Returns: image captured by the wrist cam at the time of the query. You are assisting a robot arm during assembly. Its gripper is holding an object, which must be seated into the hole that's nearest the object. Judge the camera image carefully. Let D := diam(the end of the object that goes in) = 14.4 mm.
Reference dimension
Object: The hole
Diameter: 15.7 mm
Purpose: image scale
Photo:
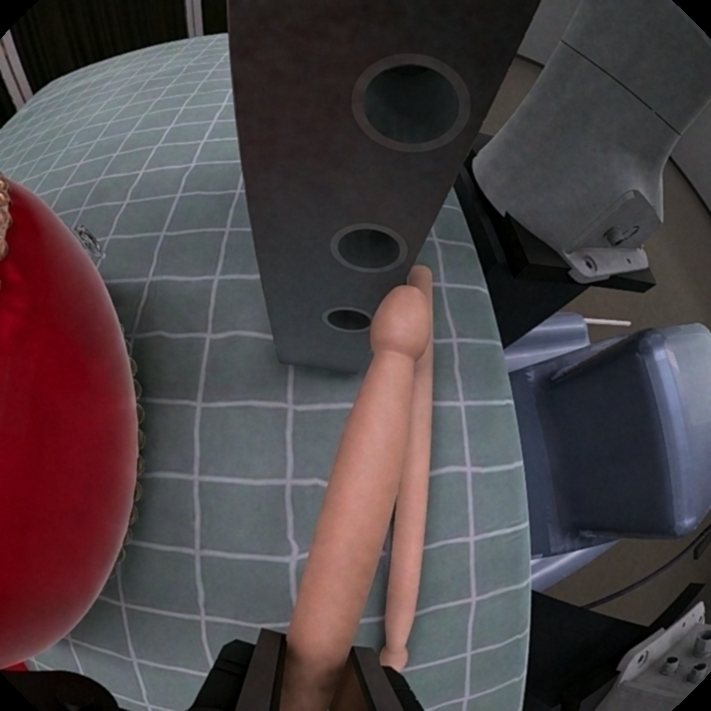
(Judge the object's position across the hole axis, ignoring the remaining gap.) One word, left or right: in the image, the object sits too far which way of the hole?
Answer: right
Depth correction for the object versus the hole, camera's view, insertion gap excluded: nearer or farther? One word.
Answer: nearer
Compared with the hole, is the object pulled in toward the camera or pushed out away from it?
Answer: Pushed out
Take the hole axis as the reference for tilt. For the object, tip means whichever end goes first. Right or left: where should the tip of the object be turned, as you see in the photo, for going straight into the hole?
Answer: left
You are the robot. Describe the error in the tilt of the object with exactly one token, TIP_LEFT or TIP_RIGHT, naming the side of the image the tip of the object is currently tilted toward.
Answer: TIP_RIGHT
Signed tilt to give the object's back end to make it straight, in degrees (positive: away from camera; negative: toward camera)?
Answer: -3.9°
